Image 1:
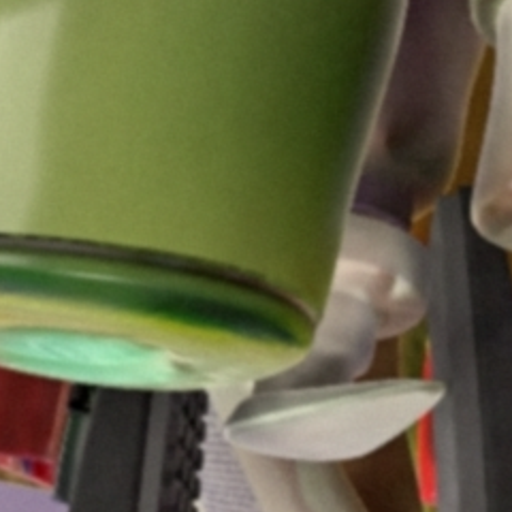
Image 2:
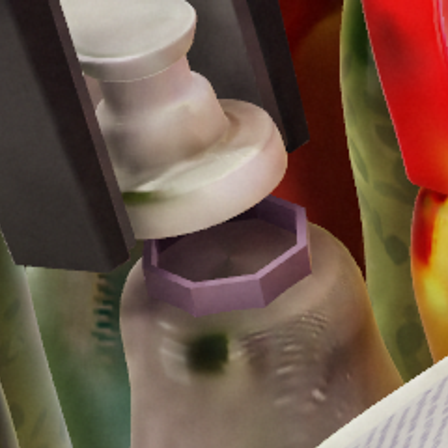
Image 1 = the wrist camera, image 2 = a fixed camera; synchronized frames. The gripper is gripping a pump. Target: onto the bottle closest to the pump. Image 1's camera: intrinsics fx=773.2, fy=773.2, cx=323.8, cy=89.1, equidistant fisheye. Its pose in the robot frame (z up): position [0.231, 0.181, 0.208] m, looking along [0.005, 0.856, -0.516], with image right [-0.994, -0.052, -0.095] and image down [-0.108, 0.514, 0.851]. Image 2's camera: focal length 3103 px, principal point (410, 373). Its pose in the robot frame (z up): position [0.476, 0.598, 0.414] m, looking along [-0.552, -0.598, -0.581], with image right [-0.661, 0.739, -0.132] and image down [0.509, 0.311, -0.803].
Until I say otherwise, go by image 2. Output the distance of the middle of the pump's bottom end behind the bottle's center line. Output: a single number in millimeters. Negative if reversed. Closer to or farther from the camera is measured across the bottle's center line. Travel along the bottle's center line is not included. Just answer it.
4.7
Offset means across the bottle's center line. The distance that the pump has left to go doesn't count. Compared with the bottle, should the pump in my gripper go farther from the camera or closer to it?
It should go closer to the camera.
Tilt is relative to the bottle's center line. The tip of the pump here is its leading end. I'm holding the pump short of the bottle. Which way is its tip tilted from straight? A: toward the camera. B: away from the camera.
A
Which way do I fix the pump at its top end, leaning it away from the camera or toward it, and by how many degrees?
Toward the camera, 6°
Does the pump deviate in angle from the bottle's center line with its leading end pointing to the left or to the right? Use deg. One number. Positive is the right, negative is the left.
6
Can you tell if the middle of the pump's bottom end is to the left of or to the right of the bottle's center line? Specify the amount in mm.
3.7 mm left
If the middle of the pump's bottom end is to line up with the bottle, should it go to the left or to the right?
right
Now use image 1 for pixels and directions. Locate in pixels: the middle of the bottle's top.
(328, 231)
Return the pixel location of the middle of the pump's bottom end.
(327, 259)
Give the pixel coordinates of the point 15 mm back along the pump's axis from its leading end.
(317, 354)
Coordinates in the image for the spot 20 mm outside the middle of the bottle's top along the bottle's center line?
(316, 356)
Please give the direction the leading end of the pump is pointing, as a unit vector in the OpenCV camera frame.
[0.09, -0.77, 0.64]
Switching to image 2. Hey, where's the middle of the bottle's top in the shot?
(223, 237)
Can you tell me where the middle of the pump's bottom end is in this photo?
(188, 189)
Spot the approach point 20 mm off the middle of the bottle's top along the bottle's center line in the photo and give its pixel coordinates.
(200, 123)
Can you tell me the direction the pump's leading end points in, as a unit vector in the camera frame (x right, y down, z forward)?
[0.24, 0.84, 0.49]
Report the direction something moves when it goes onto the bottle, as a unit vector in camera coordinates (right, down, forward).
[0.13, 0.80, 0.58]
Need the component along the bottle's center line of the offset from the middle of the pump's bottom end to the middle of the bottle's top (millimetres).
6.6
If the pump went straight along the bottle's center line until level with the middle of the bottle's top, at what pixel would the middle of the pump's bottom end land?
(195, 226)
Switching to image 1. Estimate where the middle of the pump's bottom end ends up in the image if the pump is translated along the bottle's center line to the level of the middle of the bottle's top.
(331, 217)
